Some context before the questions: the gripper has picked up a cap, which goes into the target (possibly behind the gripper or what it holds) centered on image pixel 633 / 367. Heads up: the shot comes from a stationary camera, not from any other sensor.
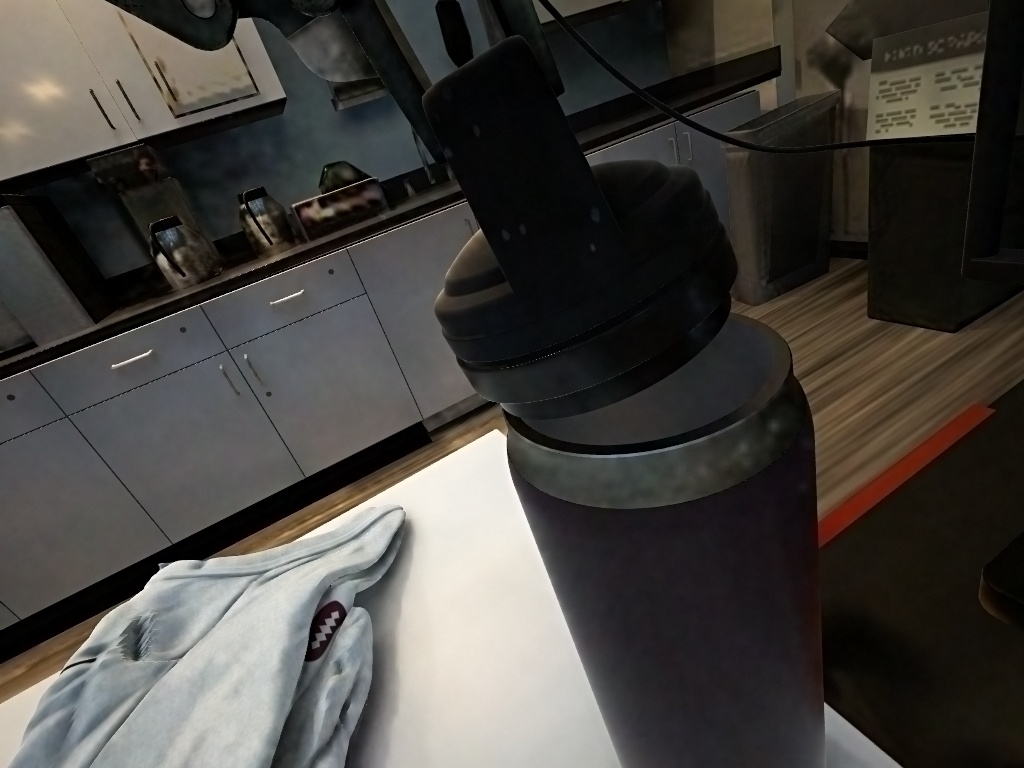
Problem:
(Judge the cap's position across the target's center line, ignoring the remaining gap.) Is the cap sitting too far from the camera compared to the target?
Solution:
Yes
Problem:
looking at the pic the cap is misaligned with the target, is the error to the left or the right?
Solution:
to the left
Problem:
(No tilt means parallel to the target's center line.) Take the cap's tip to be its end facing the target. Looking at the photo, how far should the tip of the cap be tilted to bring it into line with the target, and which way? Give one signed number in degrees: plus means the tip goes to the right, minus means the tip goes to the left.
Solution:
-12°
